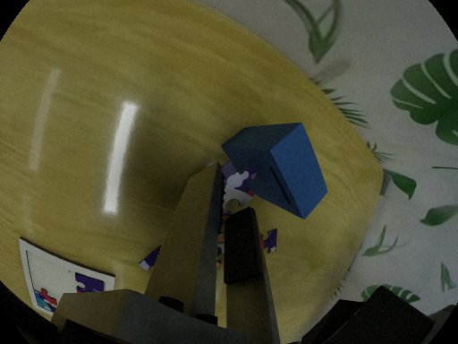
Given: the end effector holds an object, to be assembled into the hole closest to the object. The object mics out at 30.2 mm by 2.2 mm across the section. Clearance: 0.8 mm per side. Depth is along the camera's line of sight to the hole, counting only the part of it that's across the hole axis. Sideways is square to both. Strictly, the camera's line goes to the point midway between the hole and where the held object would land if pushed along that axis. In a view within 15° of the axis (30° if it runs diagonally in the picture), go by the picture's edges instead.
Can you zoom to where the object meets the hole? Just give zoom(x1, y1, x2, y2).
zoom(180, 100, 300, 220)
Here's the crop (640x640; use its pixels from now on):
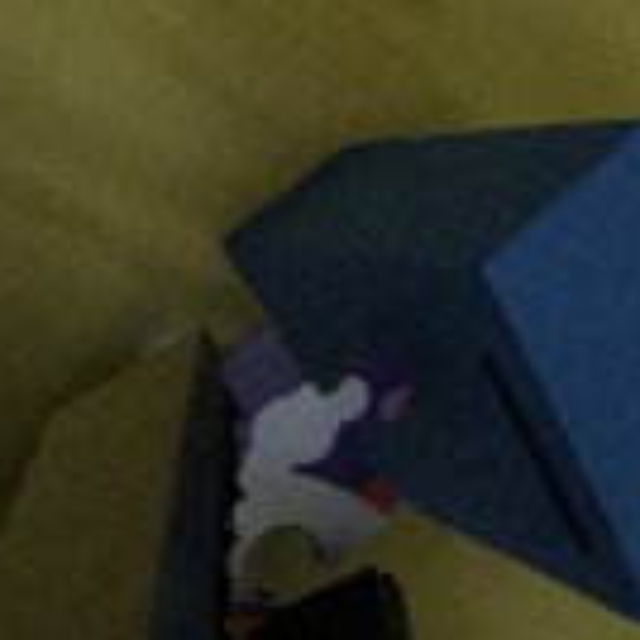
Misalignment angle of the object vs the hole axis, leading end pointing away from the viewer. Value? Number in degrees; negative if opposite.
-5
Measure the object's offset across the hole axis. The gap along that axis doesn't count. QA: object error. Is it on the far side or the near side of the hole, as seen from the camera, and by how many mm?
Far side, 4.2 mm
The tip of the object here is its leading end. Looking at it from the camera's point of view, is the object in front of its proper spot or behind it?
behind
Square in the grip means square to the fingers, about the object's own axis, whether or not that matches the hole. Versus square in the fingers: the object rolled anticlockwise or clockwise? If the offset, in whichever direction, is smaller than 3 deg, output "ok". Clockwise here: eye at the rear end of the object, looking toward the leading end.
ok
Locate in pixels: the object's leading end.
(400, 362)
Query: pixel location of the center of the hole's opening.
(539, 459)
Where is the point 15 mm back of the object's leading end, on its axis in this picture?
(305, 444)
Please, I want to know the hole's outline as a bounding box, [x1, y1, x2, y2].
[471, 347, 597, 557]
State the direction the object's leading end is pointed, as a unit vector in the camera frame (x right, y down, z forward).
[0.76, -0.64, 0.14]
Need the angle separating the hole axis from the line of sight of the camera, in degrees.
68
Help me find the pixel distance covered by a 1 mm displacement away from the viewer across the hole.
3.4
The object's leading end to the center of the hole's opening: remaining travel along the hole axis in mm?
3.2 mm
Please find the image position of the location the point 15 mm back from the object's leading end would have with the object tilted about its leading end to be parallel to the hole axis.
(306, 443)
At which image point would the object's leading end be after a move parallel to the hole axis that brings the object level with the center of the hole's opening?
(419, 346)
